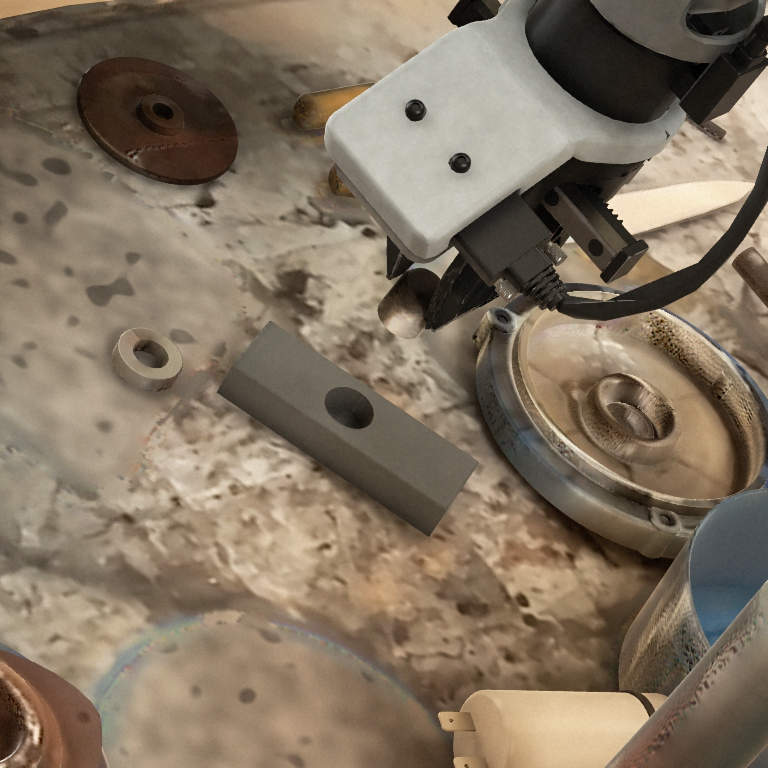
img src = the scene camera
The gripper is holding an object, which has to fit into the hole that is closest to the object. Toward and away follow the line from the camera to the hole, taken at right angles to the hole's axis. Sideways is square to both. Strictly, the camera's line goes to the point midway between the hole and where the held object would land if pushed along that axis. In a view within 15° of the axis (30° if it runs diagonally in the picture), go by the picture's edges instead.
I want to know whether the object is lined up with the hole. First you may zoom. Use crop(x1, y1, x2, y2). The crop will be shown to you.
crop(220, 260, 450, 490)
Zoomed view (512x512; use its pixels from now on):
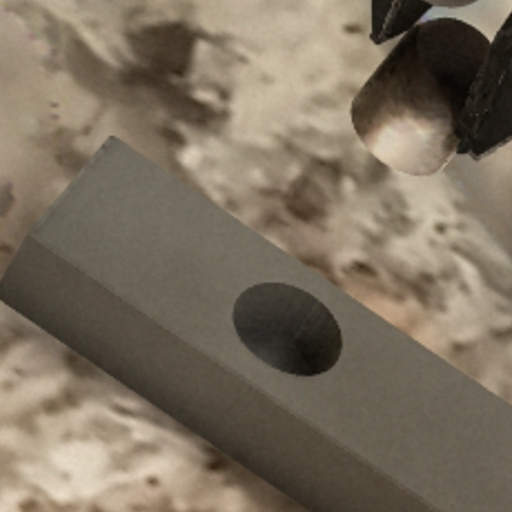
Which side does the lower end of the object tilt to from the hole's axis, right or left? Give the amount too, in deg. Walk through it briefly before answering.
Lower end at (400, 129)
10 mm back along its center line: (436, 86)
If it were straight, that would be at (429, 82)
The difference has a component of 7.4 px right
At about 7.03 px/mm, that's 7.4 / 7.03 = 1.1 mm
Its rear end leans asin(1.1 / 10) = 6° that way, so its lower end points left
Answer: 6° left
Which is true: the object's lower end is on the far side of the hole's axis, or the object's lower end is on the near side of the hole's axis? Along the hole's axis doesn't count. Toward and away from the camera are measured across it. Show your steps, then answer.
Lower end at (400, 129), hole at (288, 328)
Gap along the axis ≈ 34.9 mm
Pushed straight in, it lands at (302, 288)
Its miss has a component of 41.6 px to the far side
Scale that way ≈ 4.43 px/mm
Offset = 41.6 / 4.43 = 9.4 mm
Answer: Far side
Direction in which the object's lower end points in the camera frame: [-0.50, 0.60, 0.62]
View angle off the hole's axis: 50°
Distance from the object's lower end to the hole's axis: 9.5 mm
